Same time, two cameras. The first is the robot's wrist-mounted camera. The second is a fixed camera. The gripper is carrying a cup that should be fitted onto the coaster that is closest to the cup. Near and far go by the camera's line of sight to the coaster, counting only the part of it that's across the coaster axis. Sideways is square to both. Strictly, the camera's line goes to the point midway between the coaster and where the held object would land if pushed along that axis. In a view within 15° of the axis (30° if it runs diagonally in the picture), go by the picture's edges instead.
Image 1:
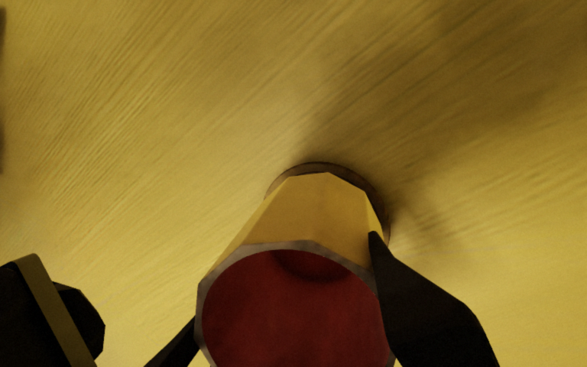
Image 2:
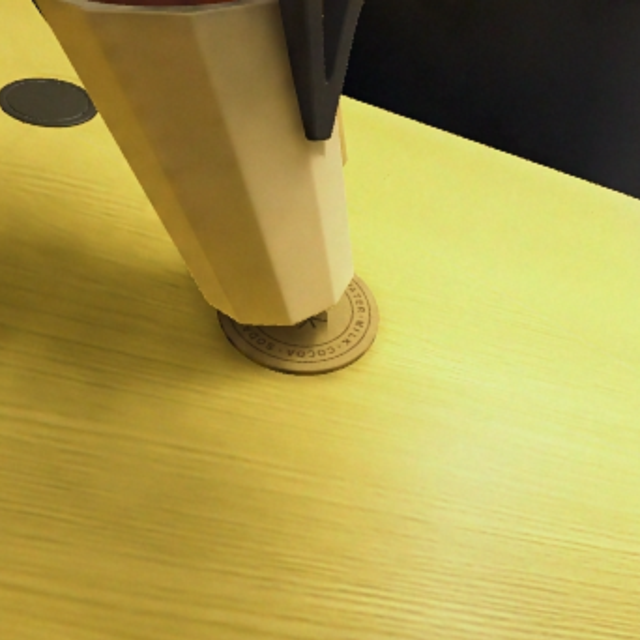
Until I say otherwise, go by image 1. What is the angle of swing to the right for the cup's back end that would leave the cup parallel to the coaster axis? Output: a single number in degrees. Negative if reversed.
-7

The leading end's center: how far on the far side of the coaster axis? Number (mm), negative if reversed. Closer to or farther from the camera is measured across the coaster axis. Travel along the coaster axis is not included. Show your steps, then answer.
Image 1: leading end at (317, 230), coaster at (321, 227)
Image 2: leading end at (280, 276), coaster at (302, 306)
Let g be the gap along the axis, d the offset away from image 1's camera, and s the offset to the right in image 1
s ≈ -1.1 mm
In image 1 it looks 3.1 mm out along the axis: 0.53 g + 0.85 d = 3.1
In image 2 it looks 14.7 mm out along the axis: 0.7 g + 0.1 d + 0.71 s = 14.7
Solving: g = 23.7 mm, d = -11.1 mm
Final answer: -11.1

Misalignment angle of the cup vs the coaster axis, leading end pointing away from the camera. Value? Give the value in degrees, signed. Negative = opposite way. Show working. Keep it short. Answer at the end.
Leading end at (317, 230)
50 mm back along its center line: (308, 267)
If it were straight, that would be at (291, 272)
The difference has a component of 12.1 px nearer to the camera
At about 1.48 px/mm, that's 12.1 / 1.48 = 8.2 mm
Its back end leans asin(8.2 / 50) = 9° that way, so its leading end points further from the camera
Final answer: 9
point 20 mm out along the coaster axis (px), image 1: (313, 240)
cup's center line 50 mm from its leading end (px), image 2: (247, 172)
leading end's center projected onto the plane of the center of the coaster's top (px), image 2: (284, 308)
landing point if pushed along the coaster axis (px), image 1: (326, 215)

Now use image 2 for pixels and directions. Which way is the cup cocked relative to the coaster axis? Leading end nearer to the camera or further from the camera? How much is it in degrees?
nearer, 6°

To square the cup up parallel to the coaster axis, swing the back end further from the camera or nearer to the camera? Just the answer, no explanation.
nearer
